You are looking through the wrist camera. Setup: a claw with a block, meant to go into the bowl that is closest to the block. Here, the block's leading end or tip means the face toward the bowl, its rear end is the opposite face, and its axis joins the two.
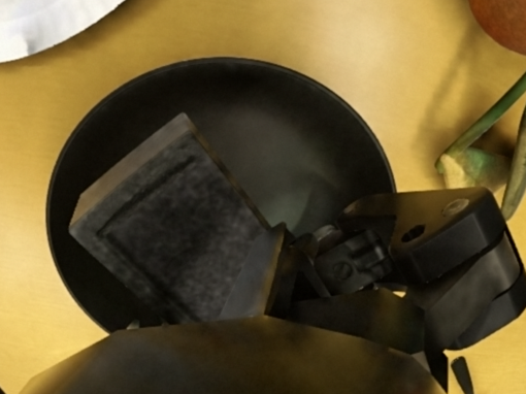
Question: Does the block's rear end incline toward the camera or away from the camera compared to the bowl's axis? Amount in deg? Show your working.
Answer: Leading end at [226, 263]
10 mm back along its center line: [230, 276]
If it were straight, that would be at [226, 277]
The difference has a component of 0.9 px toward the camera
At about 1.96 px/mm, that's 0.9 / 1.96 = 0.5 mm
Its rear end leans asin(0.5 / 10) = 3° that way, so its leading end points away from the camera
Answer: toward, 3°
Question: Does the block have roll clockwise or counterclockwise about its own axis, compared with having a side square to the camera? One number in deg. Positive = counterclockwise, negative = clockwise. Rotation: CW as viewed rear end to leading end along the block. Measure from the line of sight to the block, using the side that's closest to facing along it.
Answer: 20
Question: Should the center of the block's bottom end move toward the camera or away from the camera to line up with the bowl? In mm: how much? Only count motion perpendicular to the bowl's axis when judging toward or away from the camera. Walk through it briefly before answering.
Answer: Leading end at [226, 263], bowl at [223, 246]
Gap along the axis ≈ 16.3 mm
Pushed straight in, it lands at [225, 243]
Its miss has a component of 3.6 px toward the camera
Scale that way ≈ 1.83 px/mm
Offset = 3.6 / 1.83 = 2.0 mm
Answer: away, 2.0 mm
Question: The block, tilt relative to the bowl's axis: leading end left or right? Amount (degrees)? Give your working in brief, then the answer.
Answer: Leading end at [226, 263]
10 mm back along its center line: [230, 276]
If it were straight, that would be at [226, 277]
The difference has a component of 3.6 px right
At about 2.45 px/mm, that's 3.6 / 2.45 = 1.5 mm
Its rear end leans asin(1.5 / 10) = 9° that way, so its leading end points left
Answer: left, 9°
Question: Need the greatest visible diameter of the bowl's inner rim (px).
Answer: 344 px
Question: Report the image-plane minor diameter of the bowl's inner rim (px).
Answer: 298 px
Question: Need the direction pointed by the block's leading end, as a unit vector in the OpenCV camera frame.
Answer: [-0.23, -0.52, 0.82]
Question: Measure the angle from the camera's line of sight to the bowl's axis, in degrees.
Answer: 33°
